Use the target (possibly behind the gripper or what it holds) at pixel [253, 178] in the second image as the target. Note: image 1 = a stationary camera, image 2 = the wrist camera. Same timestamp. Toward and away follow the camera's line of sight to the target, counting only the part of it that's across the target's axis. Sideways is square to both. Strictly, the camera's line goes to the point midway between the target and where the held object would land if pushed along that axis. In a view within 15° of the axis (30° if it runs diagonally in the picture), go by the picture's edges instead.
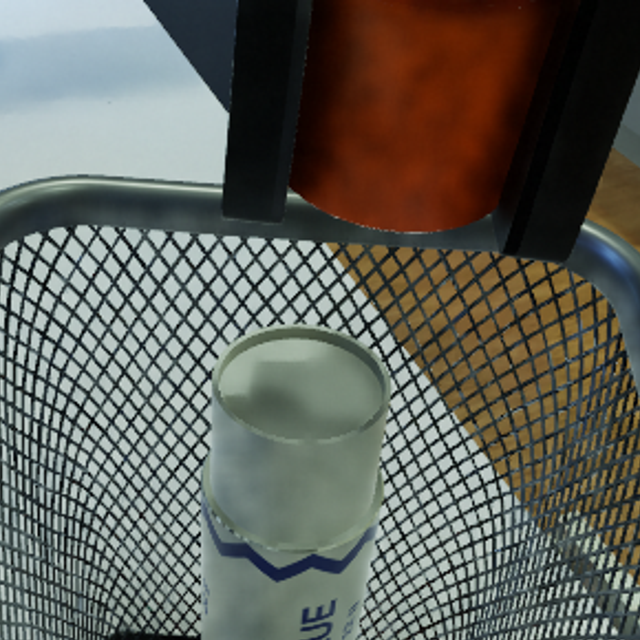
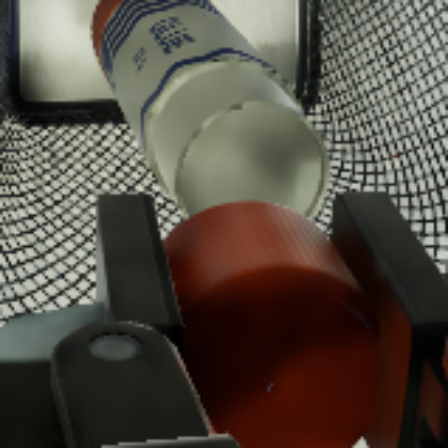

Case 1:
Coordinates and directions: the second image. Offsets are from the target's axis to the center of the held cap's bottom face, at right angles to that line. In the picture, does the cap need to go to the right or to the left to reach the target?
It needs to go to the right.
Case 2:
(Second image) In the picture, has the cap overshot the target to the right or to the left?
It has overshot to the left.
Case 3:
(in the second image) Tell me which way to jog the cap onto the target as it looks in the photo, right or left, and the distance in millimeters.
Right, 9.8 millimeters
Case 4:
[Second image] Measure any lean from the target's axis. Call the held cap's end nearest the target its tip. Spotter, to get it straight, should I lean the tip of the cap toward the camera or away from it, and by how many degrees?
Toward the camera, 3.5°
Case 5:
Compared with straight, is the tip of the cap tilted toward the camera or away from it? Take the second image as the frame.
The tip is tilted 3.5° away from the camera.
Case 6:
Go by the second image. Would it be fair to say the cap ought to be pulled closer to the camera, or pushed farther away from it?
pulled
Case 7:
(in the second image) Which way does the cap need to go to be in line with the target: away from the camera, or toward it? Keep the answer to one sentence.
It needs to go toward the camera.
